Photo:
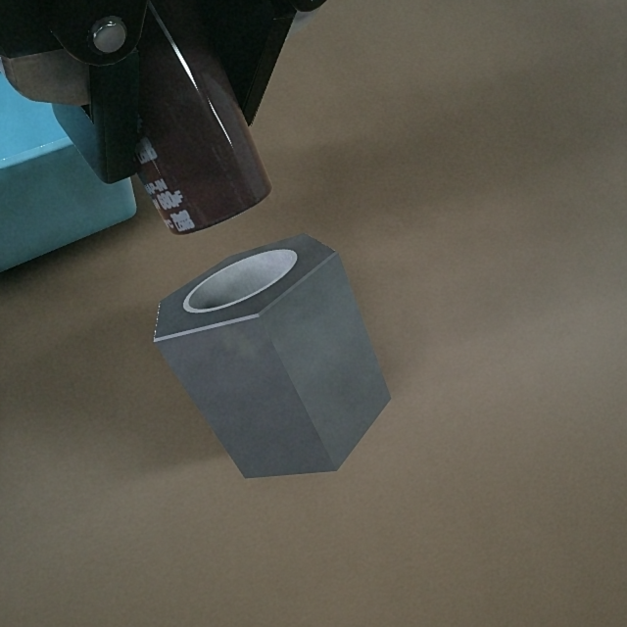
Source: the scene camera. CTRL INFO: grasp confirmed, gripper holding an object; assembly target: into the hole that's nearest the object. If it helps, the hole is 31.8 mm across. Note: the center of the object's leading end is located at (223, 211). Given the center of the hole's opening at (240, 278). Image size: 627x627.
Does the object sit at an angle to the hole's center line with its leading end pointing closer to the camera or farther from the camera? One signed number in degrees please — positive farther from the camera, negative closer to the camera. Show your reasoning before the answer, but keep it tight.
If it were straight, the object would be seen about 82° from end-on
It's seen about 81° from end-on
Its back end leans 82 - 81 = 1° closer to the camera, so its leading end points farther from the camera
Answer: 1
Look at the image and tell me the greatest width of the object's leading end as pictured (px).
111 px
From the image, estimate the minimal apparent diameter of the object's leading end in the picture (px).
18 px
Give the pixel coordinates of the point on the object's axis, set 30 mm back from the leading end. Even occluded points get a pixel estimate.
(164, 89)
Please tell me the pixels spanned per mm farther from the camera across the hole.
1.0
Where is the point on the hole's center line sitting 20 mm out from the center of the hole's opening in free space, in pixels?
(206, 212)
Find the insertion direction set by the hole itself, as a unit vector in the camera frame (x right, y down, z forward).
[0.35, 0.83, 0.44]
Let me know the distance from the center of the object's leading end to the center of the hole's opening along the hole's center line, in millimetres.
18.4 mm
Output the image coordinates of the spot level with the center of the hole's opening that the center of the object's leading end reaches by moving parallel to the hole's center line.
(252, 272)
